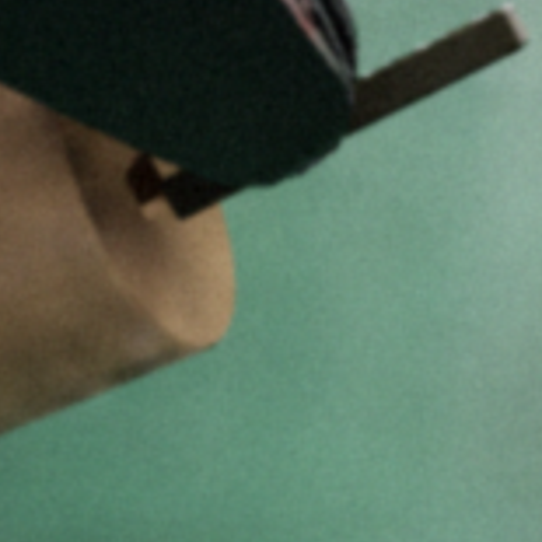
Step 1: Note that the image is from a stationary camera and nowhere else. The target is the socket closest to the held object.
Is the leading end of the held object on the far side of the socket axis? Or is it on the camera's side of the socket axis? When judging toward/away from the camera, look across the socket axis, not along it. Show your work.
Leading end at [174, 197], socket at [147, 184]
Gap along the axis ≈ 3.1 mm
Pushed straight in, it lands at [140, 212]
Its miss has a component of 17.7 px towards the camera
Scale that way ≈ 4.79 px/mm
Offset = 17.7 / 4.79 = 3.7 mm
So: Camera's side

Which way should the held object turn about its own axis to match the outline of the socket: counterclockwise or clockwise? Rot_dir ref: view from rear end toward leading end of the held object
Counterclockwise

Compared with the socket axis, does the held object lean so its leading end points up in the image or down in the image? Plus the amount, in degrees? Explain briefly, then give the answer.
Leading end at [174, 197]
30 mm back along its center line: [517, 24]
If it were straight, that would be at [518, 51]
The difference has a component of 25.9 px up in the image
At about 13.09 px/mm, that's 25.9 / 13.09 = 2.0 mm
Its rear end leans asin(2.0 / 30) = 4° that way, so its leading end points down in the image
So: Down, 4°

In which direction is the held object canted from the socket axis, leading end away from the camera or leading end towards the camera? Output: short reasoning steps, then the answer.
If it were straight, the held object would be seen about 69° from end-on
It's seen about 77° from end-on
Its rear end leans 77 - 69 = 8° away from the camera, so its leading end points towards the camera
So: Towards
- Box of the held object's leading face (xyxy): [156, 172, 192, 223]
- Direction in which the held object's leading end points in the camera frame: [-0.89, 0.45, 0.07]
